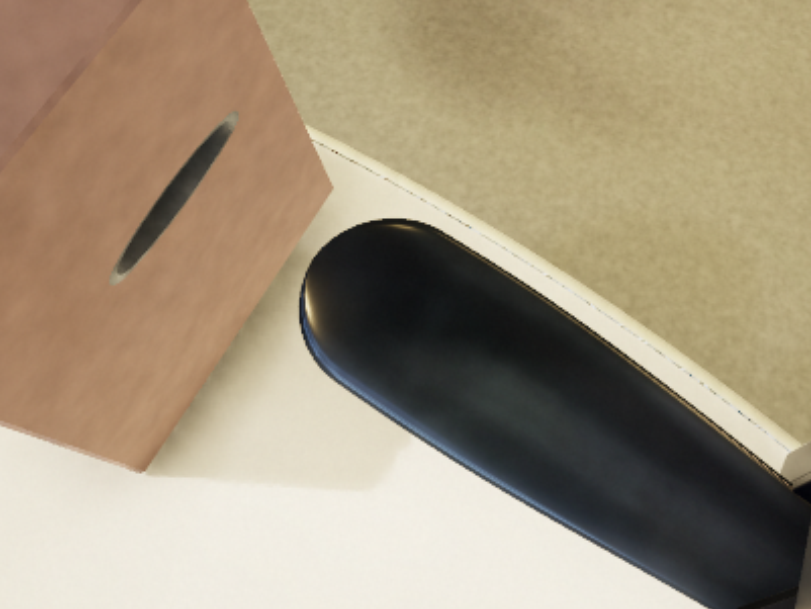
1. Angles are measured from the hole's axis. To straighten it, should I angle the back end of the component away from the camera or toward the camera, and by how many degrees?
Toward the camera, 9 degrees
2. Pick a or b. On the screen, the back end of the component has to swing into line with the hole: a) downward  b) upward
b
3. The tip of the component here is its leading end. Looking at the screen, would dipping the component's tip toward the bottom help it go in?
Yes
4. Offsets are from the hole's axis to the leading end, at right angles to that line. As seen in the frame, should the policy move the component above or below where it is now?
Below
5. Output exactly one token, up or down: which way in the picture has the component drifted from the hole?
up
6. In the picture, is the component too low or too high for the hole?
It's too high in the picture.
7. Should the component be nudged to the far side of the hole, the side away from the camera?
Yes
